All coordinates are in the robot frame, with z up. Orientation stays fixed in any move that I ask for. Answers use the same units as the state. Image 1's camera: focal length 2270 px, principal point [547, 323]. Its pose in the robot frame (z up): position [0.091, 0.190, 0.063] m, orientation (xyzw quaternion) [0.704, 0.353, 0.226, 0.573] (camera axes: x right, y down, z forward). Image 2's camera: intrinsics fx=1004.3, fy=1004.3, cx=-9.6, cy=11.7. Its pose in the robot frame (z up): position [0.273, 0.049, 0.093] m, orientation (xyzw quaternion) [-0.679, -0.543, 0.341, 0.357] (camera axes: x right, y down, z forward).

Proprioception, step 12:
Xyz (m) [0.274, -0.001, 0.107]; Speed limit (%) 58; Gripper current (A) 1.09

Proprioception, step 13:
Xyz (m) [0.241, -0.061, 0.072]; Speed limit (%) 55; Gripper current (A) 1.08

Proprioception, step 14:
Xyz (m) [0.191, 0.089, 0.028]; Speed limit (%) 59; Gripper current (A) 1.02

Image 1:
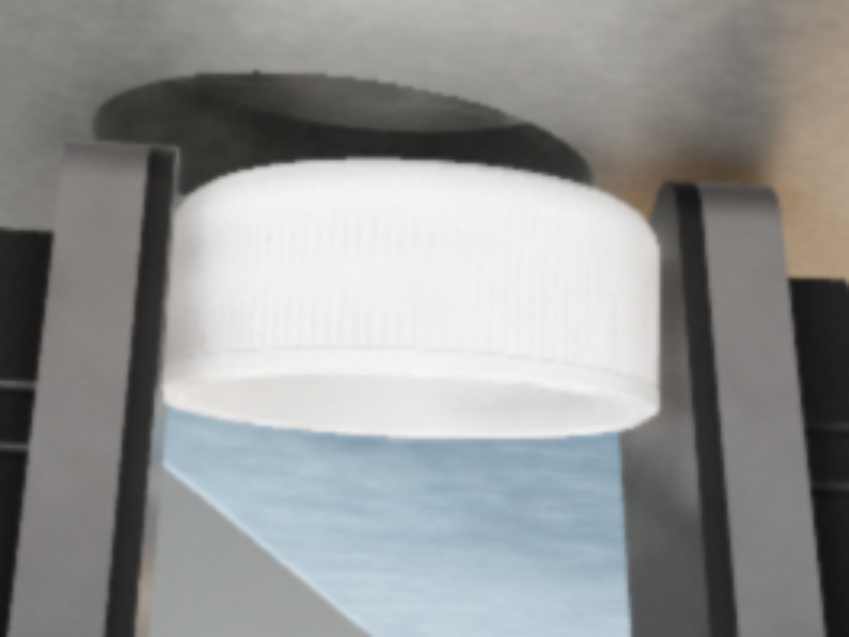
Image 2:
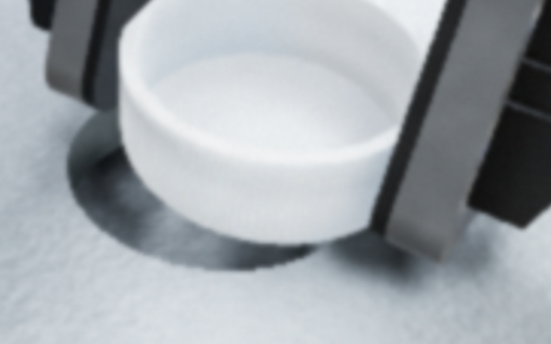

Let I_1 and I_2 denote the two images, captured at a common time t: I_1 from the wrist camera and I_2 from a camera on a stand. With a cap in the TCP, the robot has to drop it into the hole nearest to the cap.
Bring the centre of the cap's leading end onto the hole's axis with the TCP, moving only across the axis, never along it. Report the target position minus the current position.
[-0.002, -0.005, 0.000]

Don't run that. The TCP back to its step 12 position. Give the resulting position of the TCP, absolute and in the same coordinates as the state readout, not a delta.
[0.274, -0.001, 0.107]

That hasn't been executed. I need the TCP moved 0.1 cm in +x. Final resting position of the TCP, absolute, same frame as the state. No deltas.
[0.192, 0.089, 0.028]
